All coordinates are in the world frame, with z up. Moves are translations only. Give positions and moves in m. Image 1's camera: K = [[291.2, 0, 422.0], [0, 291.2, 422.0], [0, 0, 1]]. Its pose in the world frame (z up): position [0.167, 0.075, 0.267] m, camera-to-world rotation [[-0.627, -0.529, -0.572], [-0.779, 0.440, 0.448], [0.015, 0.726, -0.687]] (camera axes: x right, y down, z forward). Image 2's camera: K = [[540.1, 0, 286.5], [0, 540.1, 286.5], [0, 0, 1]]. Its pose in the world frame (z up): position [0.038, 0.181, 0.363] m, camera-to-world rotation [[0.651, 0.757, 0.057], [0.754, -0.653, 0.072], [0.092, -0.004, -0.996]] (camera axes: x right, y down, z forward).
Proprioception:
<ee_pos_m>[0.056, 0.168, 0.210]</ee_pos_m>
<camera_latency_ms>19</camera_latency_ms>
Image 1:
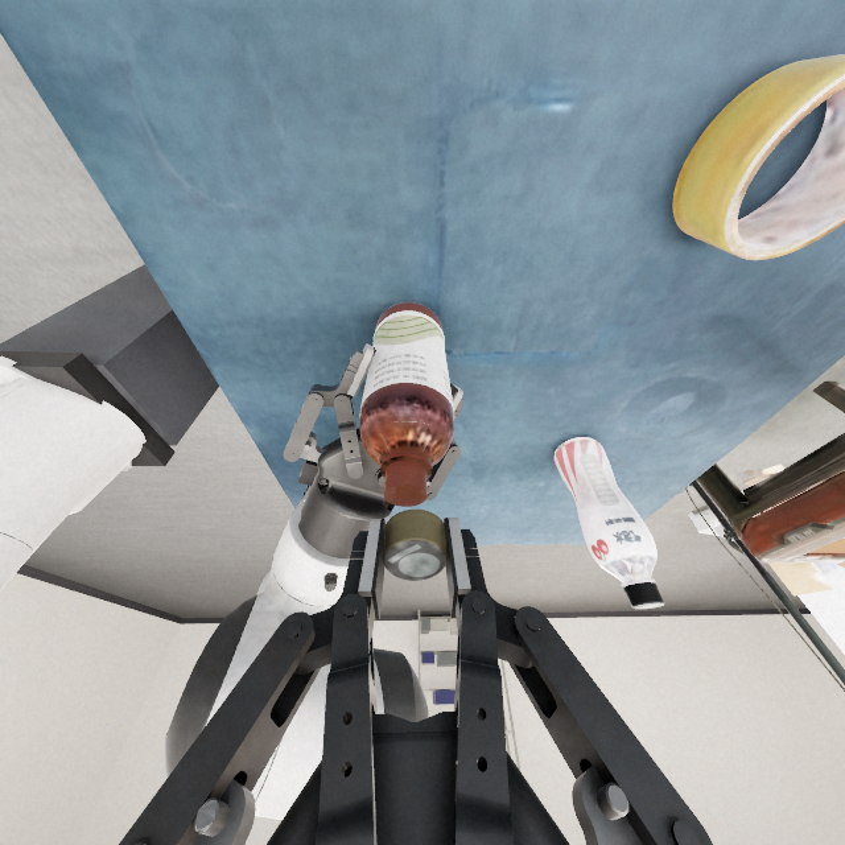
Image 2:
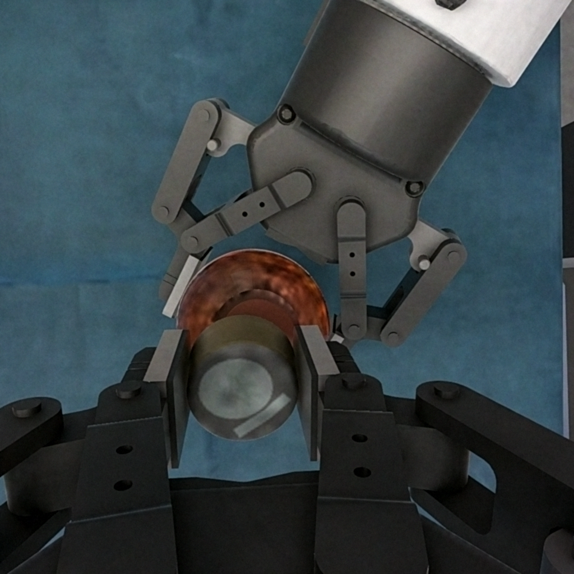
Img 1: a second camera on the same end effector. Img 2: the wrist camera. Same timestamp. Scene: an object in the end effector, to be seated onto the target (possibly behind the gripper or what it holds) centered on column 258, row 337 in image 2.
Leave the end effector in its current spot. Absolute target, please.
[0.056, 0.168, 0.210]

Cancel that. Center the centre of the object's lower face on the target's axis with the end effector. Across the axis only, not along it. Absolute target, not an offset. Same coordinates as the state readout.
[0.055, 0.176, 0.210]
